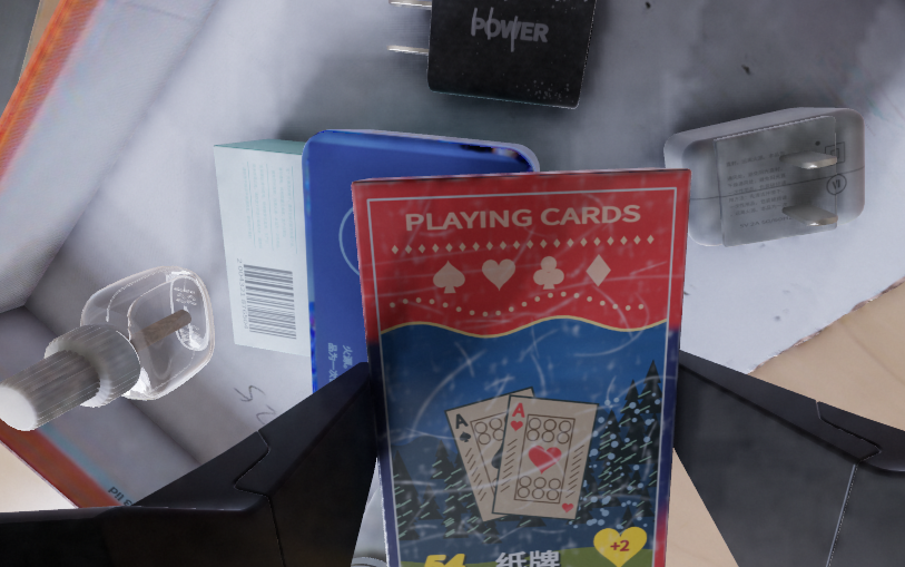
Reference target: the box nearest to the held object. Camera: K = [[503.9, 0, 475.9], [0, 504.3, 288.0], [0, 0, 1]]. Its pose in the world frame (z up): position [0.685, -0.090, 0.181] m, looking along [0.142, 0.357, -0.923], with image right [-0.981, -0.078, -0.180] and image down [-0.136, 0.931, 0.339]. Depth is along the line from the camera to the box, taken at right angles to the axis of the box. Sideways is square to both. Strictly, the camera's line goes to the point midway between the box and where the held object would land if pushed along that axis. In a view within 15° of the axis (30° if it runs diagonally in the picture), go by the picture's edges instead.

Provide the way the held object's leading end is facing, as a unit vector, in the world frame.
[0.21, 0.12, -0.97]
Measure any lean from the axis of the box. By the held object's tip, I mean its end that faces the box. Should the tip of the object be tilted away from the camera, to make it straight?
No
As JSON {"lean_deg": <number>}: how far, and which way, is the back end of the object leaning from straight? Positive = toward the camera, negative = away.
{"lean_deg": 10.6}
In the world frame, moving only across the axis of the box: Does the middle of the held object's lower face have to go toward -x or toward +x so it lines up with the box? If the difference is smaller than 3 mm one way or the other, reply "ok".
+x
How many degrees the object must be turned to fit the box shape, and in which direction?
7.0° clockwise
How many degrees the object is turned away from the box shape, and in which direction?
7.0° counterclockwise
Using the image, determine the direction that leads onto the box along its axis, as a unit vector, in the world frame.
[0.00, 0.00, -1.00]
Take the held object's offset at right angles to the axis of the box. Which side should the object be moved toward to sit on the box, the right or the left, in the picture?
left
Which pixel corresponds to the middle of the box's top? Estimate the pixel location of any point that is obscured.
[408, 315]
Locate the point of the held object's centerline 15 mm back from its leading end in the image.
[523, 402]
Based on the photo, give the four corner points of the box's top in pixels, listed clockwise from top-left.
[296, 127], [541, 150], [502, 473], [311, 437]
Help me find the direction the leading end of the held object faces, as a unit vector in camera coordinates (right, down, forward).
[-0.04, -0.25, 0.97]
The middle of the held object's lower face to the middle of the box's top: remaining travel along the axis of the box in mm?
17.0 mm
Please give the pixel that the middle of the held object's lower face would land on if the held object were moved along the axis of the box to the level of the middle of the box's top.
[522, 339]
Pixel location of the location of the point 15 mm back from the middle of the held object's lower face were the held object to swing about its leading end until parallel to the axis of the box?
[506, 408]
